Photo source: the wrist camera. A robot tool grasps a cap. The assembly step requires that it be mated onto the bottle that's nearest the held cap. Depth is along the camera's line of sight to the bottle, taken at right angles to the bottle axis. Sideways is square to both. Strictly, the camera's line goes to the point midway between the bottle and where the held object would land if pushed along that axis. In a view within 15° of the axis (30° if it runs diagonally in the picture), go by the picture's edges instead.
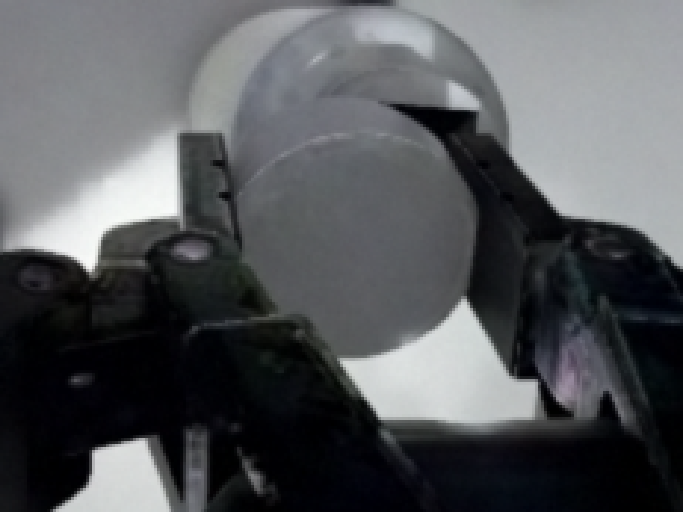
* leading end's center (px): (333, 197)
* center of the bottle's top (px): (414, 165)
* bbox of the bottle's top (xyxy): [323, 72, 503, 258]
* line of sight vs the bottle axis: 21°
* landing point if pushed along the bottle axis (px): (322, 190)
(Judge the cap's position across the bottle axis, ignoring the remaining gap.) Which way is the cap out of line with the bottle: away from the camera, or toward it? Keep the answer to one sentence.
It is out of line toward the camera.
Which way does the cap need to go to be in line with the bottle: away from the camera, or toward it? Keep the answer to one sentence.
It needs to go away from the camera.
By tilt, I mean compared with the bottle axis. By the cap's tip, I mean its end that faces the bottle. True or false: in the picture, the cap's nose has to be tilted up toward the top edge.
False
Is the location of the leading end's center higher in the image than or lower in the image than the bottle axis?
lower
